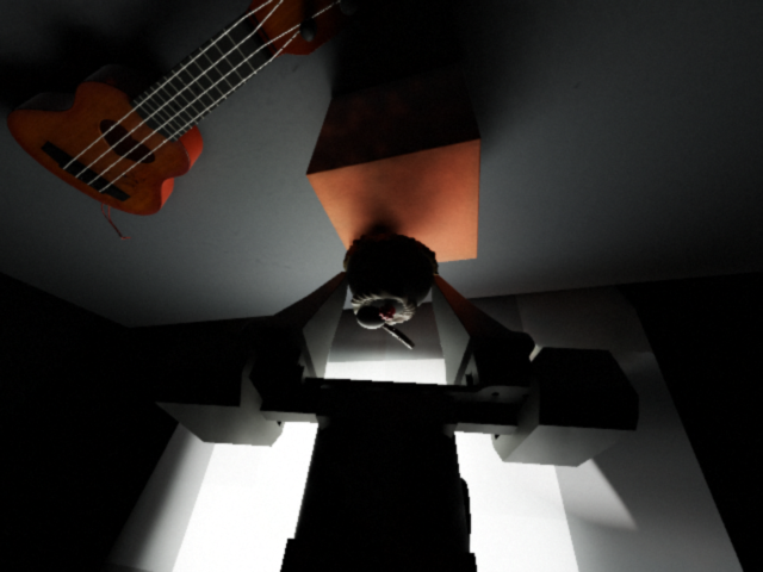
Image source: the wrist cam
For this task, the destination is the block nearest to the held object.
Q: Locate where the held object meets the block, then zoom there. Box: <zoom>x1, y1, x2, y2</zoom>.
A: <zoom>240, 50, 570, 380</zoom>
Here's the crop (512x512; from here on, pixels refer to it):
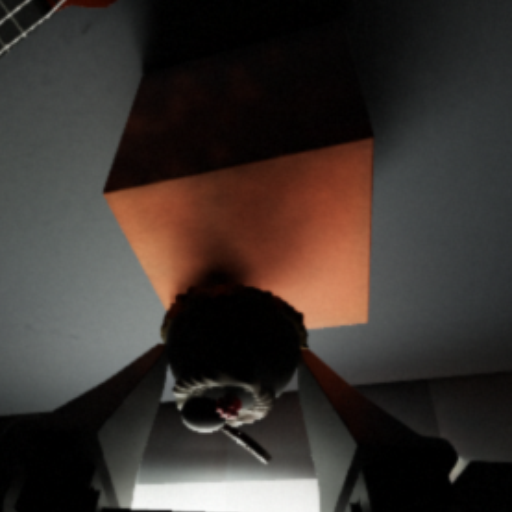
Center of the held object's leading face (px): [234, 333]
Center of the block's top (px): [253, 267]
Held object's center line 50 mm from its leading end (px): [227, 436]
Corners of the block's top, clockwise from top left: [99, 192], [376, 134], [369, 323], [183, 343]
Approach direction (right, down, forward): [0.06, -0.83, 0.55]
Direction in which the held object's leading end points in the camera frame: [0.08, -0.83, 0.56]
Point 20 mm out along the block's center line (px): [252, 300]
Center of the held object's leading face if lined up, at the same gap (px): [252, 312]
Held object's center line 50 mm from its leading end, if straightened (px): [229, 436]
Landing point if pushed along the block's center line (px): [237, 289]

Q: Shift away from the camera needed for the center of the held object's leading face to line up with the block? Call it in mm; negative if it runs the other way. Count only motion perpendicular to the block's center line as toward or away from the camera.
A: -14.9

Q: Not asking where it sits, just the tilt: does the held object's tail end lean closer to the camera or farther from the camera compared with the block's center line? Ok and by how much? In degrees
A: Closer, 0.5 degrees

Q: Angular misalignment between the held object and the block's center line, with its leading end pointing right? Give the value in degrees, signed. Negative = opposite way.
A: 0.9

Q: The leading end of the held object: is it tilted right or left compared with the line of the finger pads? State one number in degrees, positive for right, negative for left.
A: 1.1

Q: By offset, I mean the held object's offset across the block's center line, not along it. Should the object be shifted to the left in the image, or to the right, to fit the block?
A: It should be shifted to the right.

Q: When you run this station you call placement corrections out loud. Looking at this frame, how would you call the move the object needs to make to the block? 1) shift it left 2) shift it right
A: 2
